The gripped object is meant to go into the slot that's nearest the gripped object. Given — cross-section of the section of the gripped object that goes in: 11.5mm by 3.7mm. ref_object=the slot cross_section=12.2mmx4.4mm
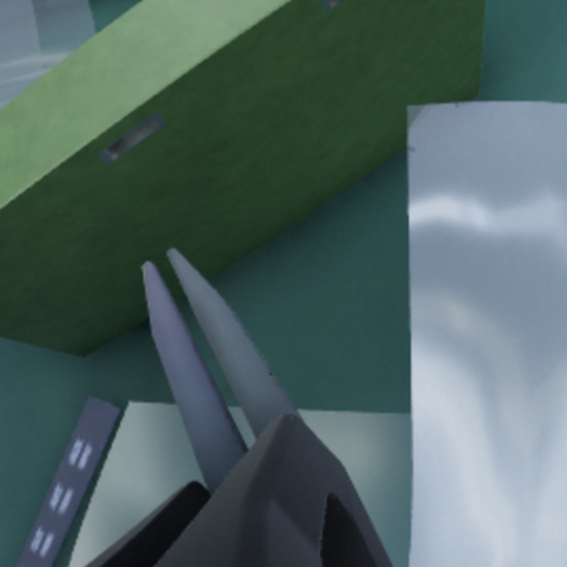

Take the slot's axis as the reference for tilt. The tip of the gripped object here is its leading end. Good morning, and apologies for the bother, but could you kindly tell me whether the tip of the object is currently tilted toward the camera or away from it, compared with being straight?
Away
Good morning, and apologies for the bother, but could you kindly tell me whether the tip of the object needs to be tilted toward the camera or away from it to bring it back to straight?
Toward
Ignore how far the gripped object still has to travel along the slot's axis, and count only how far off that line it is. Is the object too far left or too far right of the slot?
left
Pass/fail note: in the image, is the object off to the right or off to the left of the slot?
Off to the left
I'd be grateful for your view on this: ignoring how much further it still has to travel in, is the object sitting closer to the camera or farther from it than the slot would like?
farther
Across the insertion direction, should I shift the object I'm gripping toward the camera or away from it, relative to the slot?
I should shift it toward the camera.
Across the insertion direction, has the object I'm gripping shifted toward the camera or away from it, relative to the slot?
It has shifted away from the camera.
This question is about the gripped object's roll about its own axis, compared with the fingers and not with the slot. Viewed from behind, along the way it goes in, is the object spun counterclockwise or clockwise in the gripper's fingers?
clockwise
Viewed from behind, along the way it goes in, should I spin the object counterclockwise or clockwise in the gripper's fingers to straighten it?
counterclockwise
